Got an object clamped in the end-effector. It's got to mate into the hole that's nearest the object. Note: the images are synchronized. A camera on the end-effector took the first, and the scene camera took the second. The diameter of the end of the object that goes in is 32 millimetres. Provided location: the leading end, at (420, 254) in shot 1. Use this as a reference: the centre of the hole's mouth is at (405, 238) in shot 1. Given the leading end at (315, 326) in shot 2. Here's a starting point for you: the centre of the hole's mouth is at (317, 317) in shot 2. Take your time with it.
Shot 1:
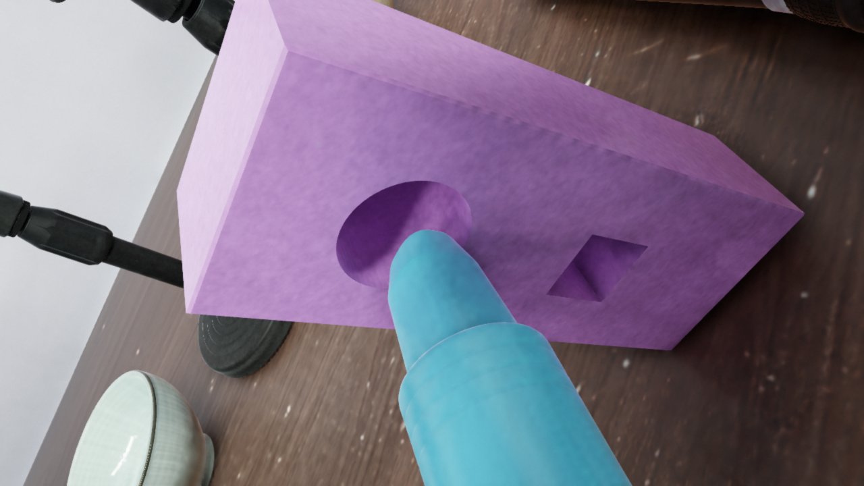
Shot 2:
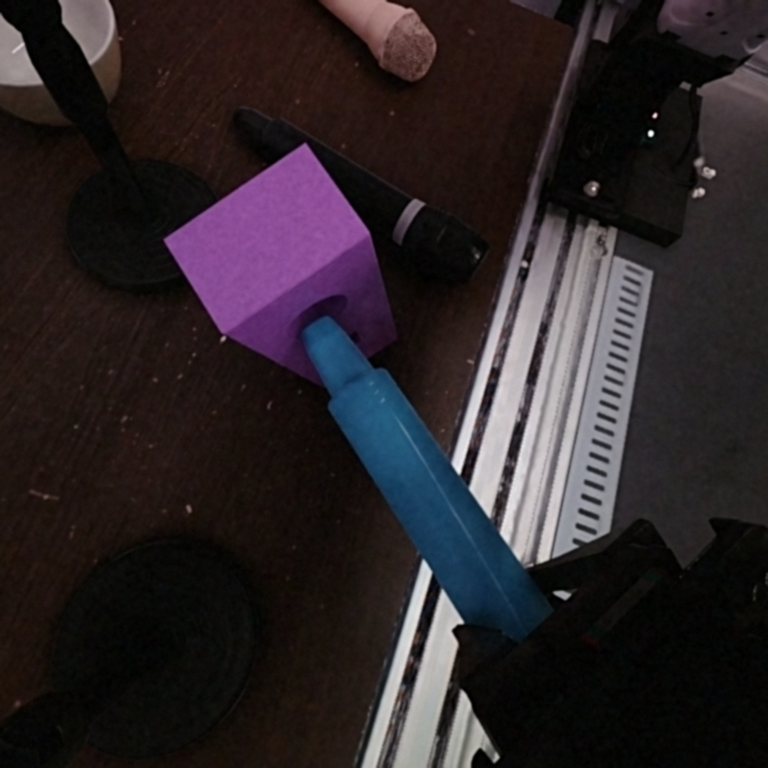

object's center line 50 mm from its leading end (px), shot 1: (501, 437)
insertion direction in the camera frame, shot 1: [-0.32, -0.66, 0.68]
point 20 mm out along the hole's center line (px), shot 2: (341, 352)
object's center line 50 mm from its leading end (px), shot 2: (373, 413)
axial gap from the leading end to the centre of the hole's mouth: 1.0 mm
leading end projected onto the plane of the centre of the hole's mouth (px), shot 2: (314, 324)
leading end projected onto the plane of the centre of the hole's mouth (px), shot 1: (419, 251)
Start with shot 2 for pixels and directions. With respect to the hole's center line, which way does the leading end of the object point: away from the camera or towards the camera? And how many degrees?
away, 1.1°
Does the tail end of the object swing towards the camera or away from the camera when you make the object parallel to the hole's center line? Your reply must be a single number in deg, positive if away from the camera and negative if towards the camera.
1.1
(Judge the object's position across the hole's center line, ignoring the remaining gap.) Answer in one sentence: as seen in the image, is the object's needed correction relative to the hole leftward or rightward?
Its needed correction is rightward.
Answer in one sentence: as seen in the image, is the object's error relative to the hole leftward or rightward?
Its error is leftward.
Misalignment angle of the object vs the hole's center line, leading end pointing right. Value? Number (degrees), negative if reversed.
0.0
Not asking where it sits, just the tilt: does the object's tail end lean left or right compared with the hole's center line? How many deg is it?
0.0°
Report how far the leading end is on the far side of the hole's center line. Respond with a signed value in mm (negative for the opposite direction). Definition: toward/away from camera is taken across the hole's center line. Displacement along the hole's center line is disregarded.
5.6
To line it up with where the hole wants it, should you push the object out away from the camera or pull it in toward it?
Pull in
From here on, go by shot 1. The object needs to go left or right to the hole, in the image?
Left
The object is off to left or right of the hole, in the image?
Right
